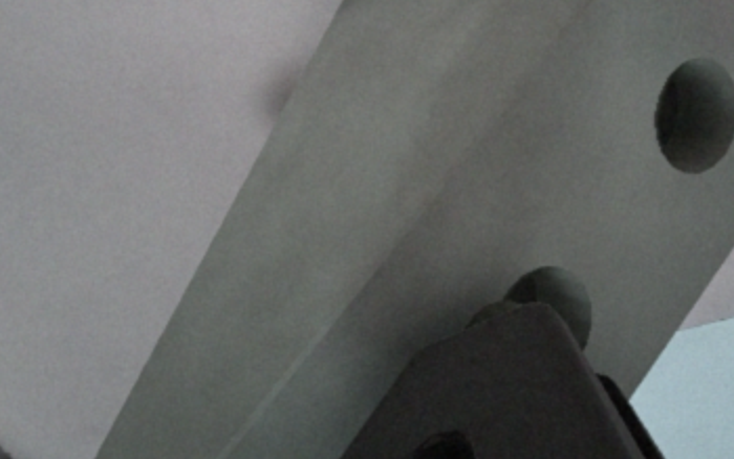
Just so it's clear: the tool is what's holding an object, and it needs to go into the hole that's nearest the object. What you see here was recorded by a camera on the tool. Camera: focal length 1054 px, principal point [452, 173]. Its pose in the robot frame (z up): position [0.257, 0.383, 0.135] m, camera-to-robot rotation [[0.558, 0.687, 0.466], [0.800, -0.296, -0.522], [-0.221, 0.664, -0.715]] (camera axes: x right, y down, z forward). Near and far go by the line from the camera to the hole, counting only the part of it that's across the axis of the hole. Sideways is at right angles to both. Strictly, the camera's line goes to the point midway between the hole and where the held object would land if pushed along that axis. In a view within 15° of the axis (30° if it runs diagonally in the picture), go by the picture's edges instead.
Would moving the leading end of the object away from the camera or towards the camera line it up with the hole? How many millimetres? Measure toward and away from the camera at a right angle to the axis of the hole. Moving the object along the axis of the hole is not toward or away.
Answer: 7.3 mm away
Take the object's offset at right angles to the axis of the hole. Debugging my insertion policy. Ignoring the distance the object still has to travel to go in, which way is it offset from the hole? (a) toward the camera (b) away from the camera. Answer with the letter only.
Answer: a
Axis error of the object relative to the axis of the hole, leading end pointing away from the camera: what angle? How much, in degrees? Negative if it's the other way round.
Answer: 3
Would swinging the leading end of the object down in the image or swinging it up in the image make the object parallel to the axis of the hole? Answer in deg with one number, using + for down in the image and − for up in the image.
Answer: 10
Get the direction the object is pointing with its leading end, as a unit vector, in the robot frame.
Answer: [-0.01, -0.71, -0.70]
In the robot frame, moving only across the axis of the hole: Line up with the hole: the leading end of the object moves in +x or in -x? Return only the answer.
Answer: +x
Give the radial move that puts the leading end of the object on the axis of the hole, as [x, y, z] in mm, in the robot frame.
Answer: [5.8, 2.9, -4.3]
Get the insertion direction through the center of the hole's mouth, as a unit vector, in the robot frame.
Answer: [0.00, -0.83, -0.56]
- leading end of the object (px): [496, 337]
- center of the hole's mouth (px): [543, 327]
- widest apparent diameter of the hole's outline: 127 px
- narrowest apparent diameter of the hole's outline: 95 px
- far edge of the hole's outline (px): [586, 346]
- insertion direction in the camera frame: [-0.54, -0.13, 0.83]
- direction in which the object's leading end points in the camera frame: [-0.42, -0.26, 0.87]
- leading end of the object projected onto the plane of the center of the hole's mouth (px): [481, 331]
